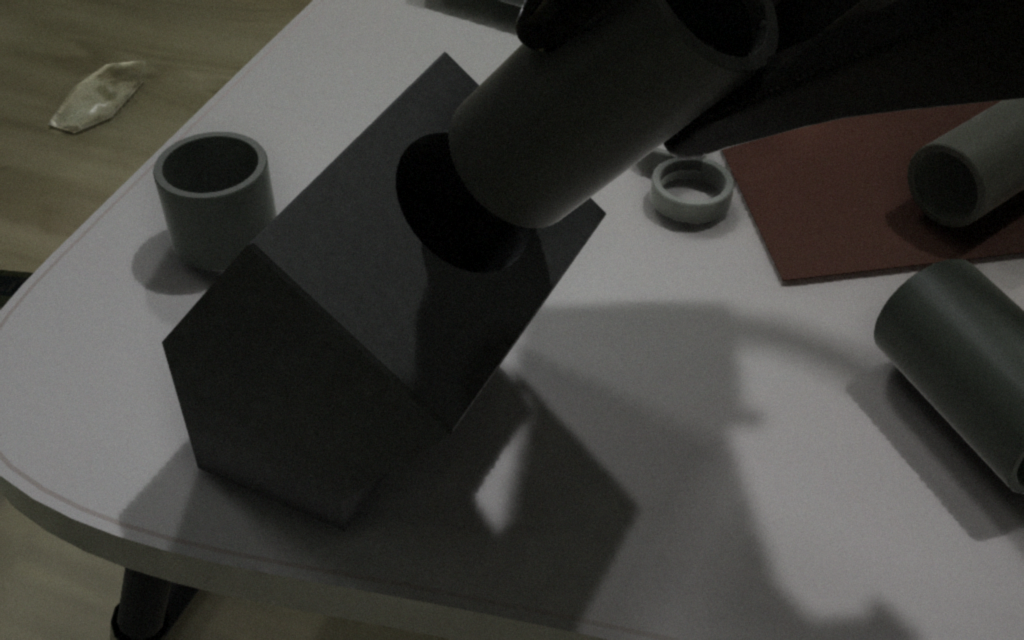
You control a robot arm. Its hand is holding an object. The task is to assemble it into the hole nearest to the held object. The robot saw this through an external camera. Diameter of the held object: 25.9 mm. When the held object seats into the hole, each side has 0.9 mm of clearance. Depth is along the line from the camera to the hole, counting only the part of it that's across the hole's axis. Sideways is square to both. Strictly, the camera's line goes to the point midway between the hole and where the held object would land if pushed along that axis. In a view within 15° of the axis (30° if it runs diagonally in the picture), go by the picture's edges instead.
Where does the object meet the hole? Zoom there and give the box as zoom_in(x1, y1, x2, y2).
zoom_in(370, 0, 820, 450)
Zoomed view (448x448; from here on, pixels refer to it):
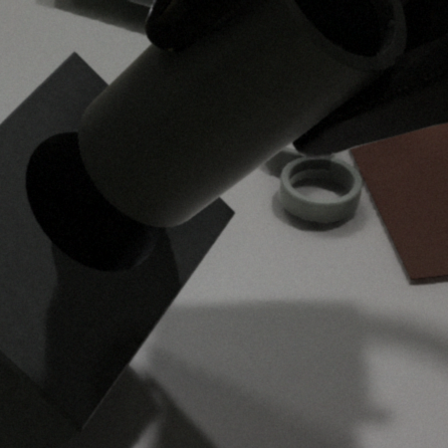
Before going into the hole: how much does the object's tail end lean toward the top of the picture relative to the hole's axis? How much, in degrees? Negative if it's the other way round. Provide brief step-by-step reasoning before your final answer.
Leading end at [142, 160]
30 mm back along its center line: [250, 67]
If it were straight, that would be at [249, 65]
The difference has a component of 2.2 px toward the bottom of the picture
At about 6.58 px/mm, that's 2.2 / 6.58 = 0.3 mm
Its tail end leans asin(0.3 / 30) = 1° that way, so its leading end points toward the top of the picture
=> -1
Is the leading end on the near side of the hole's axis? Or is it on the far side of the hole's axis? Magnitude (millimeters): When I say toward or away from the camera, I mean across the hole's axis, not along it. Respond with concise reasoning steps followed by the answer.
Leading end at [142, 160], hole at [94, 200]
Gap along the axis ≈ 13.0 mm
Pushed straight in, it lands at [102, 194]
Its miss has a component of 10.1 px to the far side
Scale that way ≈ 4.05 px/mm
Offset = 10.1 / 4.05 = 2.5 mm
=> Far side, 2.5 mm
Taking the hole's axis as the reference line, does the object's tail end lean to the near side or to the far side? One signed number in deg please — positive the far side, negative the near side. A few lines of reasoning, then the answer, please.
If it were straight, the object would be seen about 46° from end-on
It's seen about 46° from end-on
Its tail end leans 46 - 46 = 0°
=> 0
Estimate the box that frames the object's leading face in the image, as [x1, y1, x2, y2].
[77, 93, 202, 228]
